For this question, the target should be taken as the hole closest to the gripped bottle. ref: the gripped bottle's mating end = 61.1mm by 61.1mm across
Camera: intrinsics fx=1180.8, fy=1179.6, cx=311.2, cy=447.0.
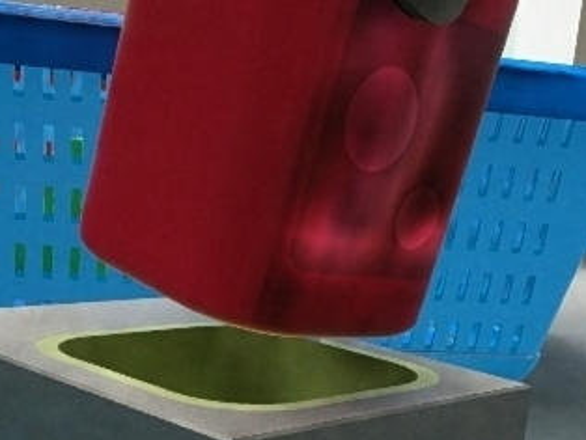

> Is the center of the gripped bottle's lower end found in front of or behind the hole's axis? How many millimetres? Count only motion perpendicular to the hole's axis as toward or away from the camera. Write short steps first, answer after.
Bottom at (246, 293), hole at (239, 359)
Gap along the axis ≈ 13.3 mm
Pushed straight in, it lands at (241, 354)
Its miss has a component of 4.9 px away from the viewer
Scale that way ≈ 0.97 px/mm
Offset = 4.9 / 0.97 = 5.1 mm
=> behind, 5.1 mm
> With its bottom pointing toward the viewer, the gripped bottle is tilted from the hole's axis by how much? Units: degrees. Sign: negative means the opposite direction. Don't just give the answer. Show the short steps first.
If it were straight, the gripped bottle would be seen about 81° from end-on
It's seen about 78° from end-on
Its top leans 81 - 78 = 3° toward the viewer, so its bottom points away from the viewer
=> -3
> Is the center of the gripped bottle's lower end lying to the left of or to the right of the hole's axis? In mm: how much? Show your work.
Bottom at (246, 293), hole at (239, 359)
Gap along the axis ≈ 13.3 mm
Pushed straight in, it lands at (241, 354)
Its miss has a component of 1.2 px to the right
Scale that way ≈ 4.71 px/mm
Offset = 1.2 / 4.71 = 0.3 mm
=> right, 0.3 mm
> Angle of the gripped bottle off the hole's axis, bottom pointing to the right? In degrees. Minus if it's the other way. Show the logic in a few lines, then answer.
Bottom at (246, 293)
50 mm back along its center line: (309, 54)
If it were straight, that would be at (265, 45)
The difference has a component of 44.3 px to the right
At about 5.02 px/mm, that's 44.3 / 5.02 = 8.8 mm
Its top leans asin(8.8 / 50) = 10° that way, so its bottom points to the left
=> -10
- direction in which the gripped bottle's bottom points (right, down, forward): [-0.27, 0.91, 0.32]
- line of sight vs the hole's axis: 78 degrees
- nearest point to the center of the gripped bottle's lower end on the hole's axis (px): (244, 297)
